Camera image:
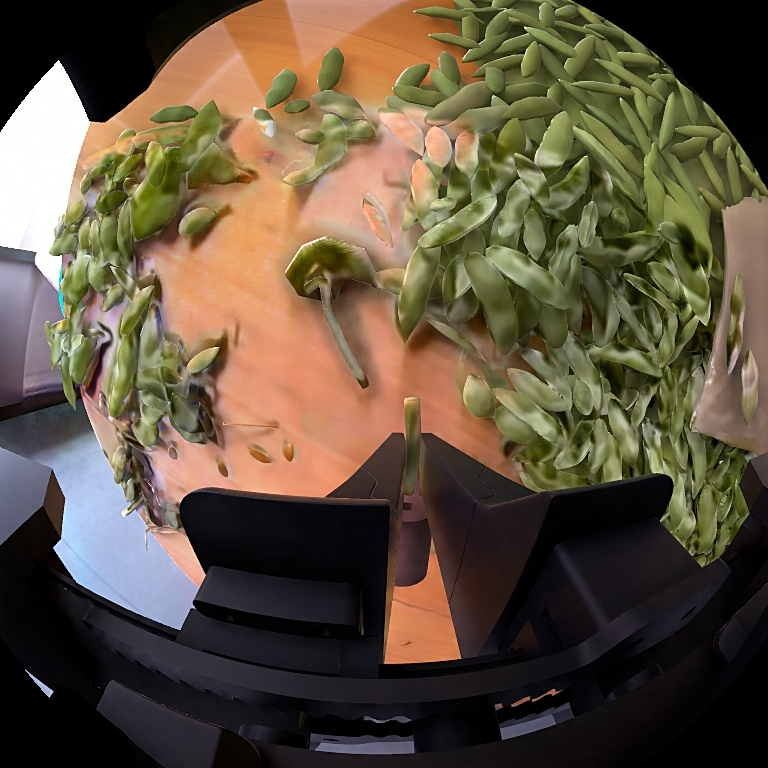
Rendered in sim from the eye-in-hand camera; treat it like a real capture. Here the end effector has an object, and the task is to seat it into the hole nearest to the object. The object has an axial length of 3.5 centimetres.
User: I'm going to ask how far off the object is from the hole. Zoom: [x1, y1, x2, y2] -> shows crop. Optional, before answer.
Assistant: [330, 390, 500, 560]
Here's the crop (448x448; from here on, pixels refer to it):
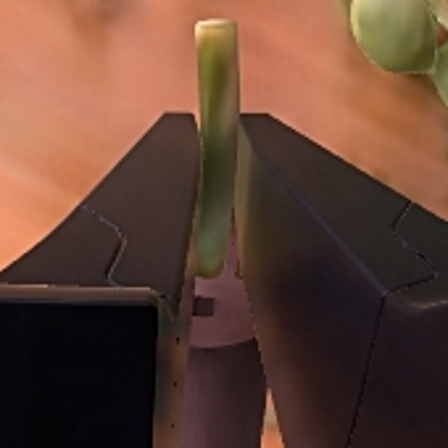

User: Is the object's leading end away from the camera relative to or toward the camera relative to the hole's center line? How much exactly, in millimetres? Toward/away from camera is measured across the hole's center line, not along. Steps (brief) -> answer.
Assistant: Leading end at (205, 270), hole at (200, 306)
Gap along the axis ≈ 8.4 mm
Pushed straight in, it lands at (202, 322)
Its miss has a component of 15.9 px toward the camera
Scale that way ≈ 3.52 px/mm
Offset = 15.9 / 3.52 = 4.5 mm
Final answer: Toward, 4.5 mm

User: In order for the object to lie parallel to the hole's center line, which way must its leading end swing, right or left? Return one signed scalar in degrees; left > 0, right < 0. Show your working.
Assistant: Leading end at (205, 270)
30 mm back along its center line: (216, 58)
If it were straight, that would be at (219, 57)
The difference has a component of 2.7 px left
At about 7.97 px/mm, that's 2.7 / 7.97 = 0.3 mm
Its tail end leans asin(0.3 / 30) = 1° that way, so its leading end points right
Final answer: +1

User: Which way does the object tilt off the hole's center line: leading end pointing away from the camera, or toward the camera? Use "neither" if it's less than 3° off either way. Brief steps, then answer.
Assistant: If it were straight, the object would be seen about 62° from end-on
It's seen about 61° from end-on
Its tail end leans 62 - 61 = 1° toward the camera, so its leading end points away from the camera
Final answer: neither

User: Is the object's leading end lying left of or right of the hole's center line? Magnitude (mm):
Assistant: Right, 0.4 mm
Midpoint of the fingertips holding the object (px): (209, 150)
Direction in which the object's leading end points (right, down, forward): [-0.02, 0.99, 0.16]
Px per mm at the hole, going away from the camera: 3.4
